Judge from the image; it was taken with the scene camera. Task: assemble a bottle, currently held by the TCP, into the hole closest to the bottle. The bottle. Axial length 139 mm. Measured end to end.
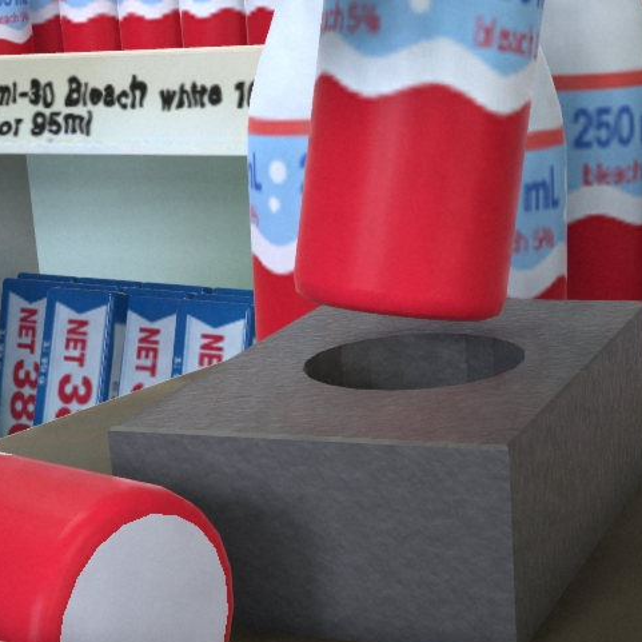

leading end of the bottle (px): (397, 309)
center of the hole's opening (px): (413, 360)
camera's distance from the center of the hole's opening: 36.2 cm
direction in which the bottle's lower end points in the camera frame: [-0.11, 0.98, 0.15]
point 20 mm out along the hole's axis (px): (408, 265)
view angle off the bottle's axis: 86 deg
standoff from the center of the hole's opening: 8 mm
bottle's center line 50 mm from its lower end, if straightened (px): (383, 71)
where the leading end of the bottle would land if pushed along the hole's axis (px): (399, 346)
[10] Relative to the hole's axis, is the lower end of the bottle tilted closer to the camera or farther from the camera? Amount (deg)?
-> closer, 8 deg
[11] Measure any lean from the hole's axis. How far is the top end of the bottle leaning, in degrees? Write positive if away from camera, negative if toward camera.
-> +8°
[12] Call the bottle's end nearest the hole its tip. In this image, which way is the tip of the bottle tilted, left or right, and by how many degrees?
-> Left, 10 degrees
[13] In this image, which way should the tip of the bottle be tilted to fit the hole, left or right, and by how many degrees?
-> Right, 10 degrees
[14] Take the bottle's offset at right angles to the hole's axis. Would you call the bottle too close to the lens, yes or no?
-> No
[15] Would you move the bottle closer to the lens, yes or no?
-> Yes
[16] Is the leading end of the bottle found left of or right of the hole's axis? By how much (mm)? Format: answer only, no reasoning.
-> left, 3 mm
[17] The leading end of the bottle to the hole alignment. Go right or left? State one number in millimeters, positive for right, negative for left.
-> 3
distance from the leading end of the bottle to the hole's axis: 13 mm
